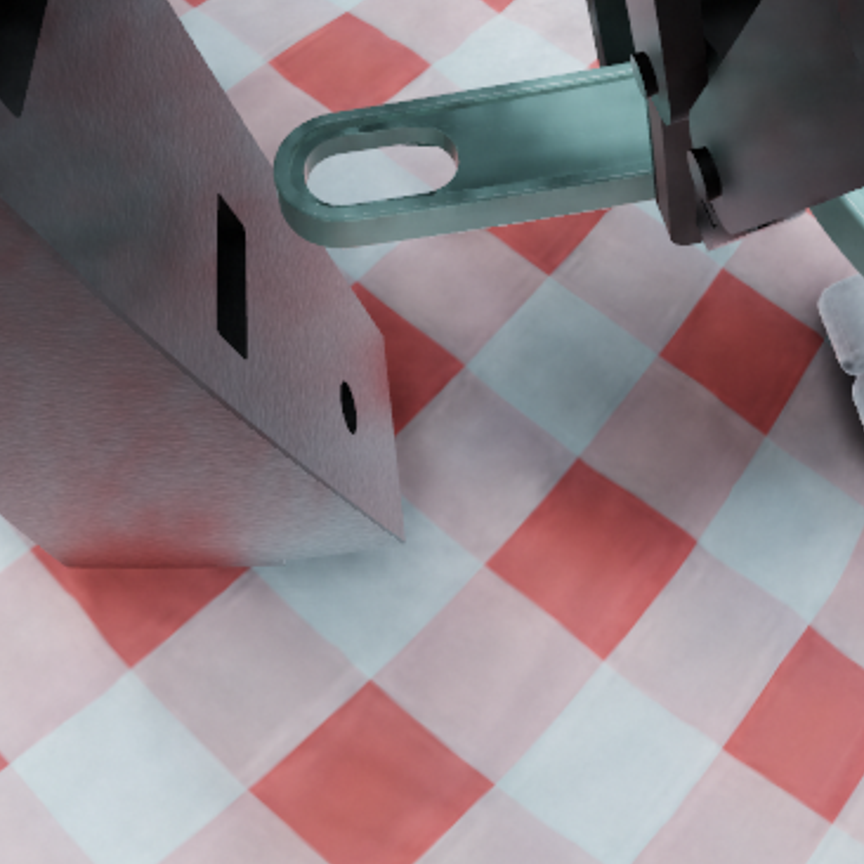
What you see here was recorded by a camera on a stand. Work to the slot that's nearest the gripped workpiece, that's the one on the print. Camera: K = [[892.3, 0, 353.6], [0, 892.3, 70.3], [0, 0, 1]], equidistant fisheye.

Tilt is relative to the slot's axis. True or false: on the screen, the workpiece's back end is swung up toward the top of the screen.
False
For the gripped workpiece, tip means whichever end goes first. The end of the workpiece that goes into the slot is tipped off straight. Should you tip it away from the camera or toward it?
away
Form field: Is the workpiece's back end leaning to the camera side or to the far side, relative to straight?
The back end leans 13° to the far side.
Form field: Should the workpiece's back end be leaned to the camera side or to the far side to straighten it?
The back end should be leaned 13° to the camera side.
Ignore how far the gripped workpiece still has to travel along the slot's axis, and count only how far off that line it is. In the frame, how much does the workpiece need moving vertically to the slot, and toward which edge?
11.2 mm, toward the bottom edge
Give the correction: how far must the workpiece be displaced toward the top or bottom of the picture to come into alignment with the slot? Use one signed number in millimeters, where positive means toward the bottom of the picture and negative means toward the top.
+11.2 mm
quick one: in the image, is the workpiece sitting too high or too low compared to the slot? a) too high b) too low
a
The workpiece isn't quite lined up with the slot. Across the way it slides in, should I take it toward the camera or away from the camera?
away
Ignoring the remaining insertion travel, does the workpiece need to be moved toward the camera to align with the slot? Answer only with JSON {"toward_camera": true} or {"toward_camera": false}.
{"toward_camera": false}
